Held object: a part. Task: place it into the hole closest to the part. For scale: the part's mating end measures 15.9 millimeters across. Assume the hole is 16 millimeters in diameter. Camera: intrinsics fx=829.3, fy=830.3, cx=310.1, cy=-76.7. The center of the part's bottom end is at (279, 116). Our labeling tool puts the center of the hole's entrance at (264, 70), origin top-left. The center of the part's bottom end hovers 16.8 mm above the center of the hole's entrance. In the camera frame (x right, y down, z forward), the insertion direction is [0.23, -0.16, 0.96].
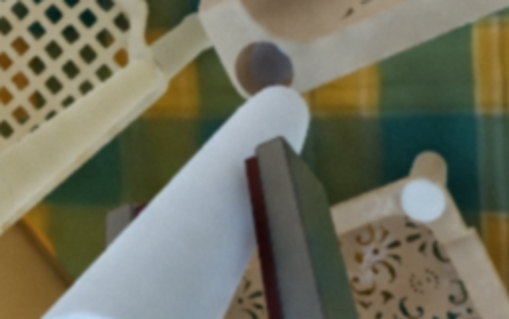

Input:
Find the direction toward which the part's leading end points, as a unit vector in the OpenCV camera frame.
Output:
[0.12, -0.01, 0.99]

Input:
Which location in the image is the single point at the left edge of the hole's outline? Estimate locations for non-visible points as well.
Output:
(234, 68)

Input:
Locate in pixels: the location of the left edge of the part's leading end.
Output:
(248, 114)

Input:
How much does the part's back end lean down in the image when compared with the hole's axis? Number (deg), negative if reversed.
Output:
-9

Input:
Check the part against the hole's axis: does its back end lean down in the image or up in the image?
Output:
up

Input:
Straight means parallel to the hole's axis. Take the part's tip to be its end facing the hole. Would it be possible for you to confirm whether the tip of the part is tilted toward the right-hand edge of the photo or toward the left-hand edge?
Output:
It is tilted toward the left-hand edge.

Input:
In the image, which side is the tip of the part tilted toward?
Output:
Left

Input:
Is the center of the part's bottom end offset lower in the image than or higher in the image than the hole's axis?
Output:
lower

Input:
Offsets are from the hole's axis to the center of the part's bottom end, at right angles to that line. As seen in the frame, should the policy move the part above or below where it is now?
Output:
Above

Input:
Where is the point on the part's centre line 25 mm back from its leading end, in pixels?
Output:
(260, 144)

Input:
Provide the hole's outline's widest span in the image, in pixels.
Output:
62 px

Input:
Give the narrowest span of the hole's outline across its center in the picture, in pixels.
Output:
56 px

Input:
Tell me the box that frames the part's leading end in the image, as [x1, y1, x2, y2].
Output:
[248, 85, 309, 147]
